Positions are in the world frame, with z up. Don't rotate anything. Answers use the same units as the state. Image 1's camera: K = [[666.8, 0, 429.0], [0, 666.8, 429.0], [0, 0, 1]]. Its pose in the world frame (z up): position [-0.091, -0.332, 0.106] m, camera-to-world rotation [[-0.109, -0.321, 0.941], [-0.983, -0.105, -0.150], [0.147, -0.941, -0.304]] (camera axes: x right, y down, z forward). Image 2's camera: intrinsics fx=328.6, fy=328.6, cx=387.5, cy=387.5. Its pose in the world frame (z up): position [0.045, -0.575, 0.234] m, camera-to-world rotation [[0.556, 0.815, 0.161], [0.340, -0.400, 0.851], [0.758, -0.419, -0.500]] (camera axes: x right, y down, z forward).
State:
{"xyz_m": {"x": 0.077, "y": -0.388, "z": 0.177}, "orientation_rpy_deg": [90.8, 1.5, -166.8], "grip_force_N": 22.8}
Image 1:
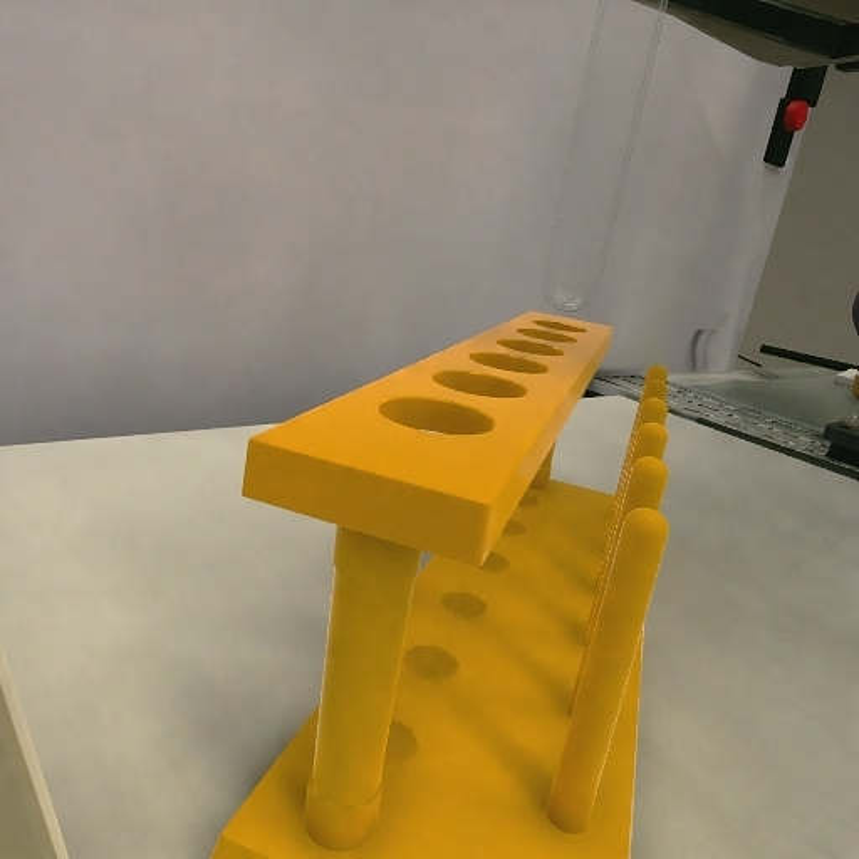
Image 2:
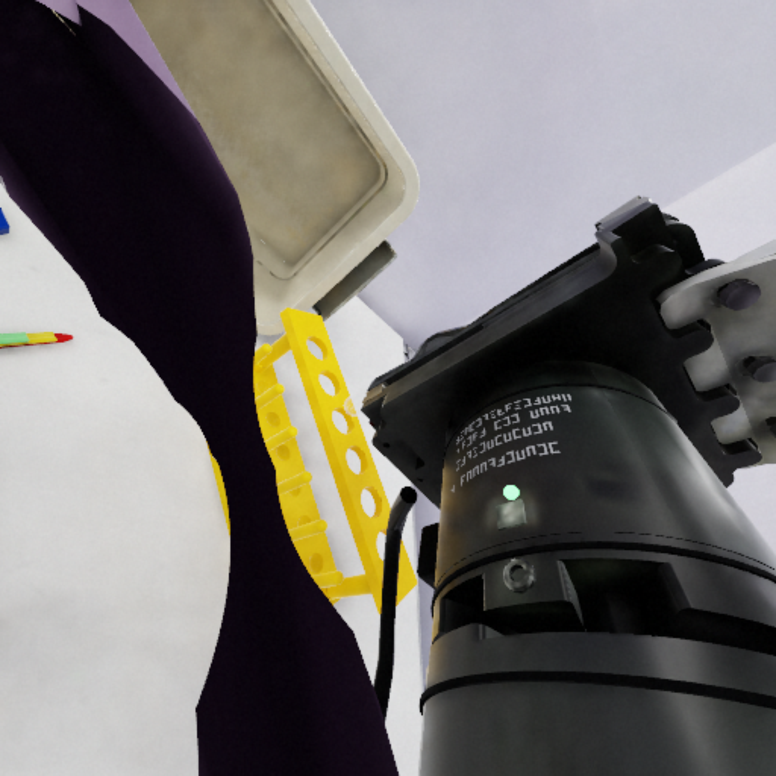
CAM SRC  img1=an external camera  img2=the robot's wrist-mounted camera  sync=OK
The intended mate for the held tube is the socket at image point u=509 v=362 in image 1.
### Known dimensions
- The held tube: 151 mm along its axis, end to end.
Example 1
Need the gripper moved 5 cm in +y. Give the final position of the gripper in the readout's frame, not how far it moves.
{"x": 0.077, "y": -0.338, "z": 0.177}
